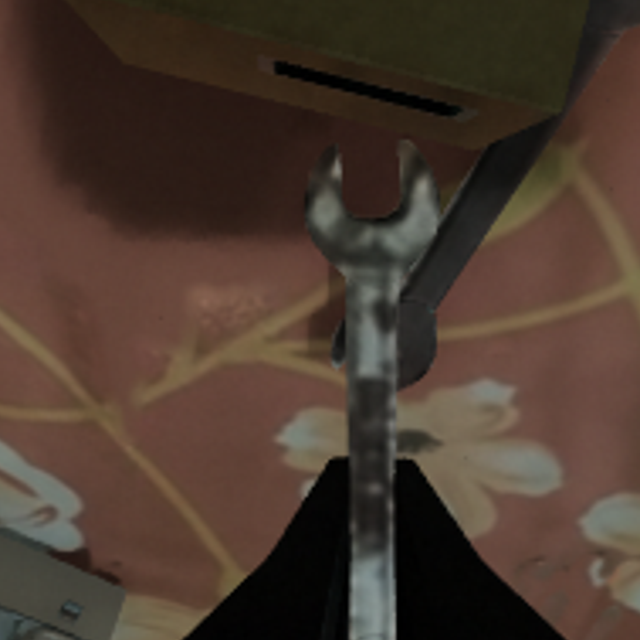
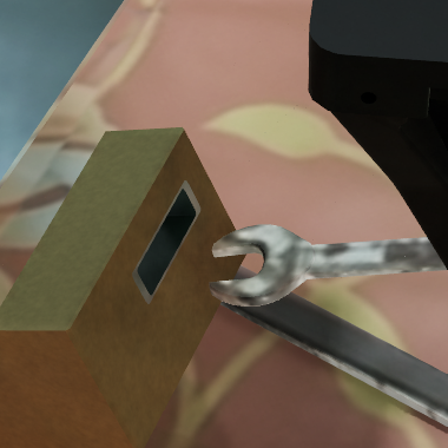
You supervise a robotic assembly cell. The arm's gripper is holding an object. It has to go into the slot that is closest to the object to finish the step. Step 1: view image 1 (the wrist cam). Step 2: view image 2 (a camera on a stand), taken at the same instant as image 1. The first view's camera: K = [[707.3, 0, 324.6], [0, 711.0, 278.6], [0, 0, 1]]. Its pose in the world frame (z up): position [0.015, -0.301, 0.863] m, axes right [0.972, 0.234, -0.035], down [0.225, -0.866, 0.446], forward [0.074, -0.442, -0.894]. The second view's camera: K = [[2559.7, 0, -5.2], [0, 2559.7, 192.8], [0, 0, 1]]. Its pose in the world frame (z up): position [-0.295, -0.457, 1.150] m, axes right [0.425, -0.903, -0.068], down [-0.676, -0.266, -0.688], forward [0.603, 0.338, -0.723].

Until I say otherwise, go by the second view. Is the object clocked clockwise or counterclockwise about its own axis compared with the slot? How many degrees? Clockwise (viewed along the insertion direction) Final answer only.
7° counterclockwise

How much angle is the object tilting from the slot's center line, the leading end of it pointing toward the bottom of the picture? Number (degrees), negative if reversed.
2

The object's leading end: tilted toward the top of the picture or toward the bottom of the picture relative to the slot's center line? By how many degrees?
2° down

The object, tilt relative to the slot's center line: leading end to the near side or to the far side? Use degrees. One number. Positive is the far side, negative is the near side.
-17

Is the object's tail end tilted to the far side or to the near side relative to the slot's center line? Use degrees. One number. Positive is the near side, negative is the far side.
-17

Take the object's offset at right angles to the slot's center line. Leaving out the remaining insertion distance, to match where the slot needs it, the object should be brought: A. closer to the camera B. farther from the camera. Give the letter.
A

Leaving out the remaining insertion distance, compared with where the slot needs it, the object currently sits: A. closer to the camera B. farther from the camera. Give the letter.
B
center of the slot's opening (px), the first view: [366, 90]
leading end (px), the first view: [371, 139]
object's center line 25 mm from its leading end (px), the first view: [370, 310]
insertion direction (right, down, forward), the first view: [0.23, -0.97, -0.05]
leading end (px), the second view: [210, 268]
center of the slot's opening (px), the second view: [167, 241]
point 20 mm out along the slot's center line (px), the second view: [253, 239]
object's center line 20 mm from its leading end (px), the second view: [308, 262]
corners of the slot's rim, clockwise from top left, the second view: [183, 186], [197, 213], [150, 297], [136, 270]
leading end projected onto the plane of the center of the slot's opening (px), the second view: [192, 268]
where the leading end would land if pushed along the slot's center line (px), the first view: [378, 110]

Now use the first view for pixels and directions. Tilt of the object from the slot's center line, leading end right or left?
left
